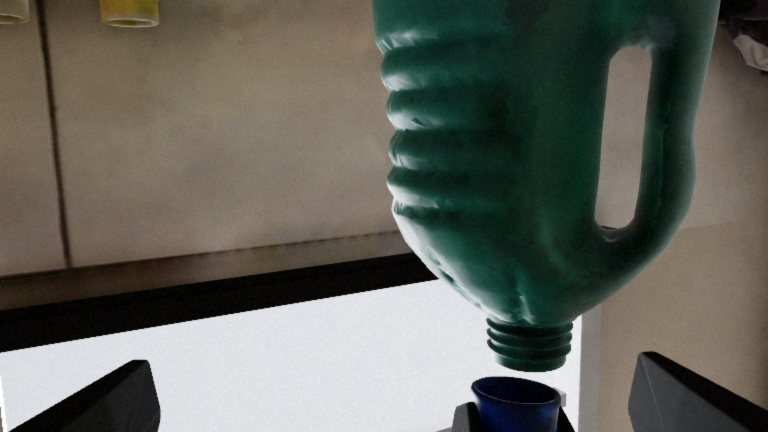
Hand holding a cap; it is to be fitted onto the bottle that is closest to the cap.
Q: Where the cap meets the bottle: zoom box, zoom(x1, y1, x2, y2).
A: zoom(420, 262, 590, 432)
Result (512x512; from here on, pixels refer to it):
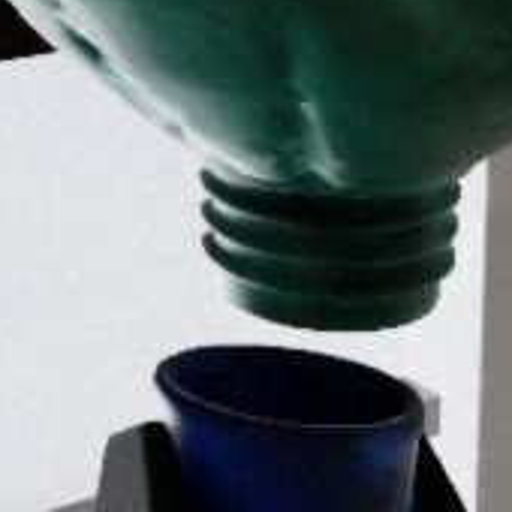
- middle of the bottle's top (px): [325, 289]
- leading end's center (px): [287, 383]
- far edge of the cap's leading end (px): [288, 346]
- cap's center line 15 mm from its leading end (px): [278, 497]
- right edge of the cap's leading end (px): [426, 402]
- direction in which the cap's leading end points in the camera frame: [0.07, -1.00, -0.04]
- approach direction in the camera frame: [-0.02, -0.99, -0.16]
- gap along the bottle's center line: 16.1 mm
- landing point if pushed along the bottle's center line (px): [289, 264]

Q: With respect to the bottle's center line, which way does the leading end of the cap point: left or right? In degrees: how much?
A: right, 3.2°

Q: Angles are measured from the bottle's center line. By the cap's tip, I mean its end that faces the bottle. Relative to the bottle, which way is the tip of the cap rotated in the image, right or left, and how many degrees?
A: Right, 3.2 degrees

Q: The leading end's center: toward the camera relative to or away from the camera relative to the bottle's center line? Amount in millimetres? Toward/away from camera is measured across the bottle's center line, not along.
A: away, 7.4 mm

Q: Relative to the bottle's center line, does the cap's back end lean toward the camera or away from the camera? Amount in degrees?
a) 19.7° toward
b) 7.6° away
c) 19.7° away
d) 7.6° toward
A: d

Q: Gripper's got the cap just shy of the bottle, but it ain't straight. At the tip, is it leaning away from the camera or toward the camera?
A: Away

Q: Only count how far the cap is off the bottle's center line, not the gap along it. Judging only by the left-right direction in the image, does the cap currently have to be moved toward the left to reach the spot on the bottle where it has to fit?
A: No

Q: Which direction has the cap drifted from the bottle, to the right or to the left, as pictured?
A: It has drifted to the left.
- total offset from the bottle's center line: 8.7 mm
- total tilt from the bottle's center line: 8.2°
